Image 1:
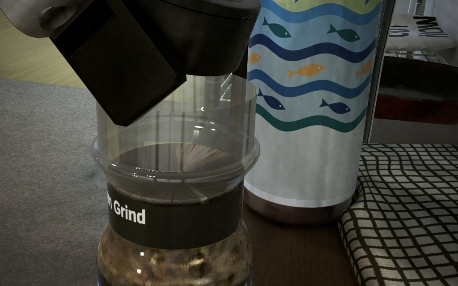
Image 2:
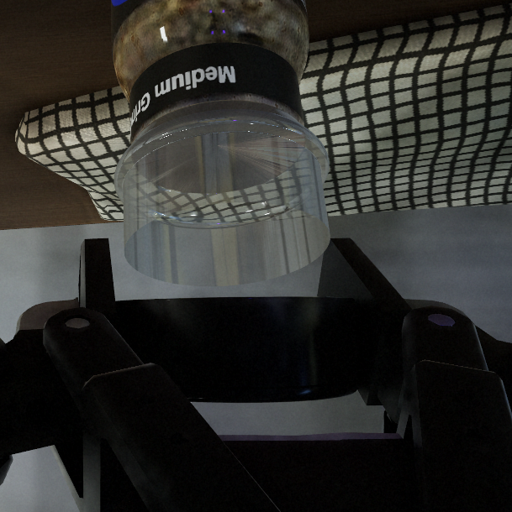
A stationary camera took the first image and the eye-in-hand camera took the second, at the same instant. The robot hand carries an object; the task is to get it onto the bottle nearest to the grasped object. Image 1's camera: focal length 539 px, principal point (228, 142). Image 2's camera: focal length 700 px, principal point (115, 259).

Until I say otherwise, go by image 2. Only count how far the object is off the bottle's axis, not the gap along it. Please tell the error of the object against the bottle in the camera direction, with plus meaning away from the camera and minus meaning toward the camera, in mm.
-6.8 mm
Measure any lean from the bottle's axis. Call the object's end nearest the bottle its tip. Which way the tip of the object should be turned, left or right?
It should be turned to the left.
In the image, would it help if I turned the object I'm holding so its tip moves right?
No
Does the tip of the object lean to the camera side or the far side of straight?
It leans to the camera side, by 18°.
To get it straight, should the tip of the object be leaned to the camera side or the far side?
Lean it 18° to the far side.
